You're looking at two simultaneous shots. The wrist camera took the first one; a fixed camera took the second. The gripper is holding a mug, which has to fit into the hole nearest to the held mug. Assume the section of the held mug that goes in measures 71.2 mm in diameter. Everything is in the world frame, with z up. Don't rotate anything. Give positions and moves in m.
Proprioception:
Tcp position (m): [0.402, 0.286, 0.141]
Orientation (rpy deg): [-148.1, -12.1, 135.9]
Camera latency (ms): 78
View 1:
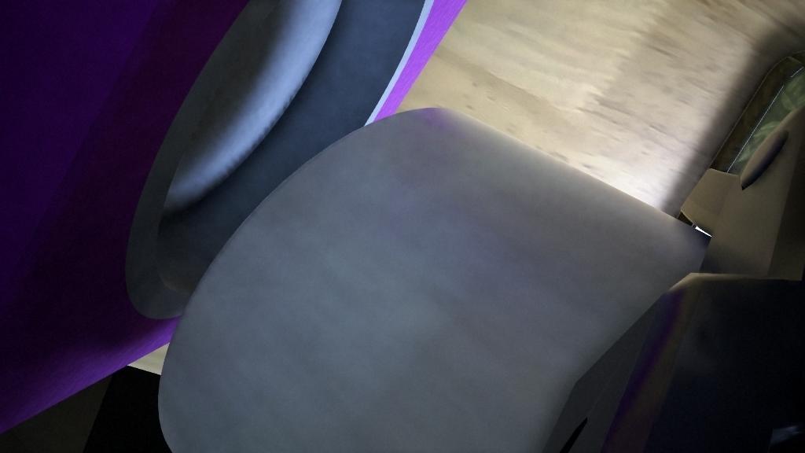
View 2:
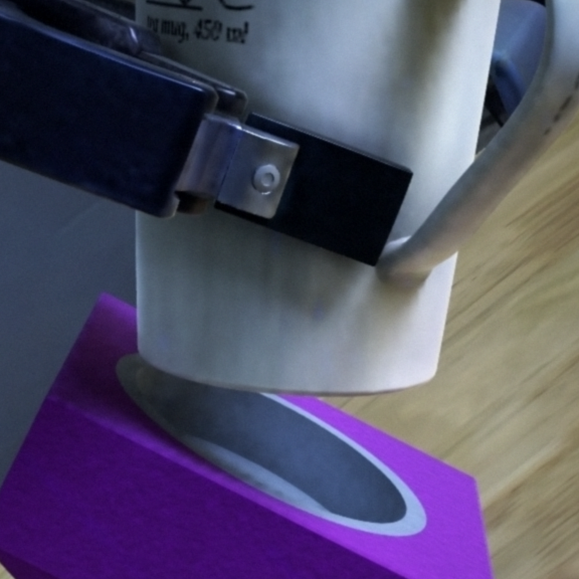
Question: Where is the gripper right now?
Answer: [0.402, 0.286, 0.141]
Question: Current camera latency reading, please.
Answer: 78 ms
